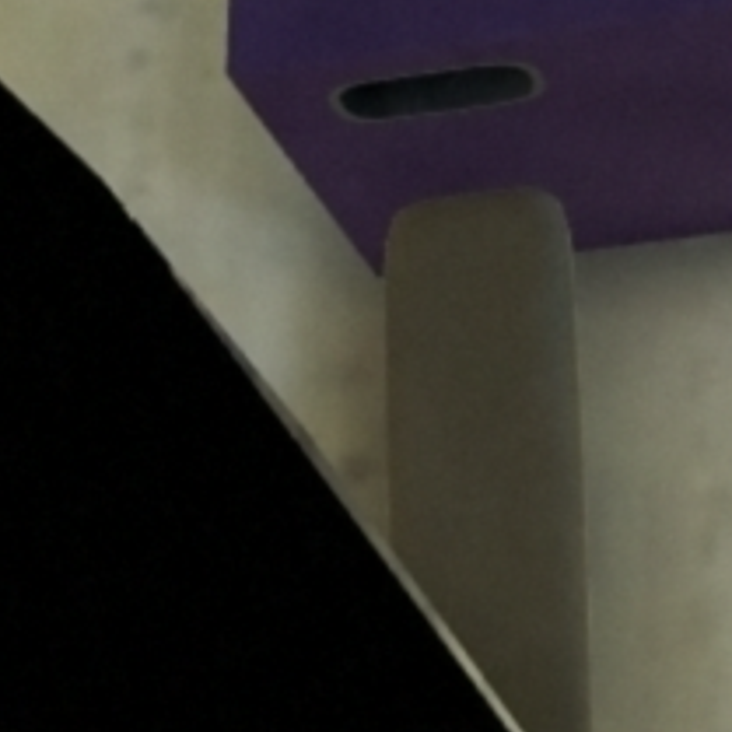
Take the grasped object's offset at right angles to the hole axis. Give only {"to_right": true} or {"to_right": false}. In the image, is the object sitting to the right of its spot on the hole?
{"to_right": true}

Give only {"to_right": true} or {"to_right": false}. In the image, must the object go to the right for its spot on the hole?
{"to_right": false}

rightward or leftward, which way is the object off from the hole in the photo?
rightward

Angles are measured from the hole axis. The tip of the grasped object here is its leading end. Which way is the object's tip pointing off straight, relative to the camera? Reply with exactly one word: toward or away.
toward

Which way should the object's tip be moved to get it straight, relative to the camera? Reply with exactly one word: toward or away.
away

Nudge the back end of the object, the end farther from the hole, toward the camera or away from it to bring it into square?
Toward the camera

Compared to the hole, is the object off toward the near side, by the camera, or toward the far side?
Toward the near side, 1.1 mm.
